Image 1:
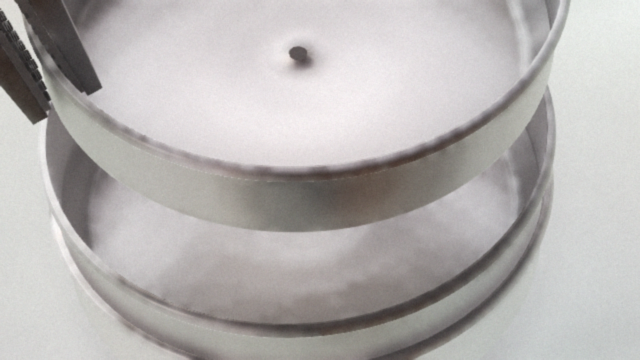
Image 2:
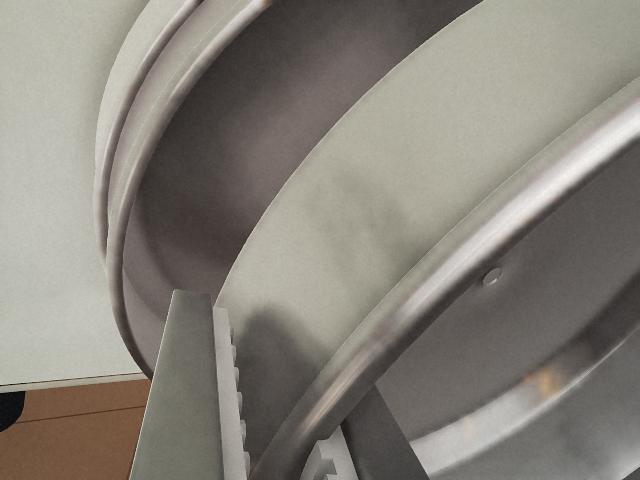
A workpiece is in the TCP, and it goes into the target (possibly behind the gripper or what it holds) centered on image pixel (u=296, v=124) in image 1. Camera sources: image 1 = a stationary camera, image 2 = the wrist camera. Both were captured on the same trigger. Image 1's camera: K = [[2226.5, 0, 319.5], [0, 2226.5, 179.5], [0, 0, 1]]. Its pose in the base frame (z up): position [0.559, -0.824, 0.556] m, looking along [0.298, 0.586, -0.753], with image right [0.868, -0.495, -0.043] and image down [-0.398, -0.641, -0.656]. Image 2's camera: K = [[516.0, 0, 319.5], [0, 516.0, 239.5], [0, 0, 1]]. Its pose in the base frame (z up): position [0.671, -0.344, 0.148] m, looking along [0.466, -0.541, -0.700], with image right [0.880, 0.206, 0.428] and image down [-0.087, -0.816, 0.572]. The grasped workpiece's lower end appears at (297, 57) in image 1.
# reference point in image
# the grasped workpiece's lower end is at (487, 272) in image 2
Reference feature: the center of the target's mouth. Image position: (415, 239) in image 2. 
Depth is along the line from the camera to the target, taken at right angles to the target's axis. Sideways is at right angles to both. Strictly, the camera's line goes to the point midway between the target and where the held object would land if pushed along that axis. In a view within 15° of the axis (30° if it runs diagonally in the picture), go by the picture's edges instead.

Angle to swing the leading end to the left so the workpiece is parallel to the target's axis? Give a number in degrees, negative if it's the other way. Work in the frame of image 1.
-2

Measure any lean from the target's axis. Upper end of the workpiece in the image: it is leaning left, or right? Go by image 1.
right

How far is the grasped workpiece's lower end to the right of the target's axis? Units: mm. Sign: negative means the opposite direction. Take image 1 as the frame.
2.1

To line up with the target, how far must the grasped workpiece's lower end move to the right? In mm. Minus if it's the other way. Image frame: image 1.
-2.1

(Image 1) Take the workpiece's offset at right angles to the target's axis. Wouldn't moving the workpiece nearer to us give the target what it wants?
Yes

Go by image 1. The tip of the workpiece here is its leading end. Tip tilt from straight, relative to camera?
2° away from the camera.
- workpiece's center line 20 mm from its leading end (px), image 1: (296, 10)
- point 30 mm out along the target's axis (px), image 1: (290, 54)
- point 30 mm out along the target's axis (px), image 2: (487, 313)
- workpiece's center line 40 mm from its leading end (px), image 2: (624, 407)
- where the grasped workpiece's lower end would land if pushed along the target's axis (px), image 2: (435, 222)
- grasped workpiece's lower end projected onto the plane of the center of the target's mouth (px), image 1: (301, 107)
